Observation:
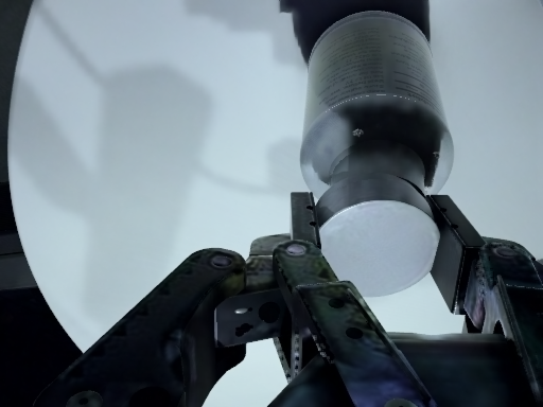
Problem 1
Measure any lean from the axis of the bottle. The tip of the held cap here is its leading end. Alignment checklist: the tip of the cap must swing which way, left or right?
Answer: right
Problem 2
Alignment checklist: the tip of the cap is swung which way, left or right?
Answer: left
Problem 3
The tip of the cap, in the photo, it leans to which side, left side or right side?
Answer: left
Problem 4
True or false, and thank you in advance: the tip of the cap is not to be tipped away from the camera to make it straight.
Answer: True
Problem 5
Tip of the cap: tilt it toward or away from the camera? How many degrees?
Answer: Toward, 8°
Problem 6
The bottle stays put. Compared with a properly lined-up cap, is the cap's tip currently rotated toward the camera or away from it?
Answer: The tip is rotated 8° away from the camera.
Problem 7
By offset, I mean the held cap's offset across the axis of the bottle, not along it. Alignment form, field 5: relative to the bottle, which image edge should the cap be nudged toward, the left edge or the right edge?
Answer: Right edge
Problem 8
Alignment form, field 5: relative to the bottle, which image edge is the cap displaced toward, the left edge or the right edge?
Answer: Left edge
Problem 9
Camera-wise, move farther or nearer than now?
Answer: Farther
